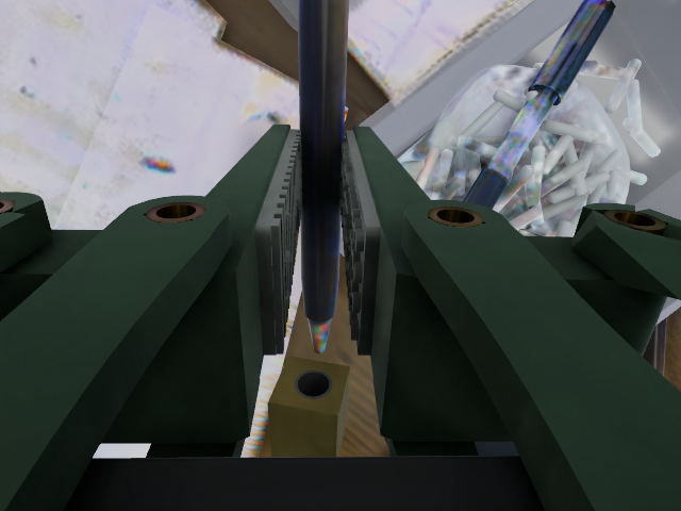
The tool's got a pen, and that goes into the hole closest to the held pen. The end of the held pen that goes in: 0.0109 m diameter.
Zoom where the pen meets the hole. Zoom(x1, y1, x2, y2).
zoom(230, 240, 420, 430)
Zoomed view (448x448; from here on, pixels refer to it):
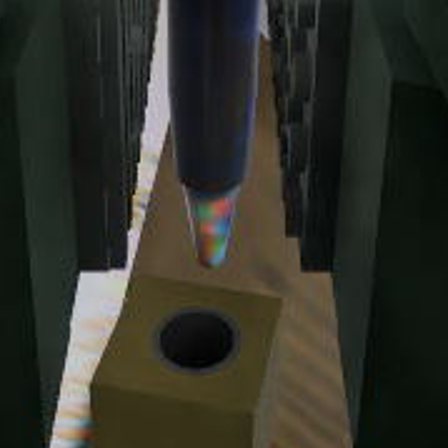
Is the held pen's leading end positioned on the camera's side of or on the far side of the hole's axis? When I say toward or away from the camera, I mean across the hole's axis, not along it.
far side
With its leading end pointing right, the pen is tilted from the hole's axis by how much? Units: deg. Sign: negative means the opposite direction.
0
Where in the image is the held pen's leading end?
[210, 268]
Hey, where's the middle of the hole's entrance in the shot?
[196, 339]
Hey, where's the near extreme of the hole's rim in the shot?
[196, 369]
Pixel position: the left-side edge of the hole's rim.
[158, 339]
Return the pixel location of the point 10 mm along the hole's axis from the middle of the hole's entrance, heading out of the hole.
[197, 291]
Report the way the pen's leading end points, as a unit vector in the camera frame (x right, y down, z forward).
[-0.03, 0.87, 0.50]
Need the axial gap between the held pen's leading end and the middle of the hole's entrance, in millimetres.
11.2 mm
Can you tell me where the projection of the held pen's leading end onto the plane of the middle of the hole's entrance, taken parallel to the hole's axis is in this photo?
[209, 321]
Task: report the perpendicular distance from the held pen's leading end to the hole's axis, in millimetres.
4.2 mm
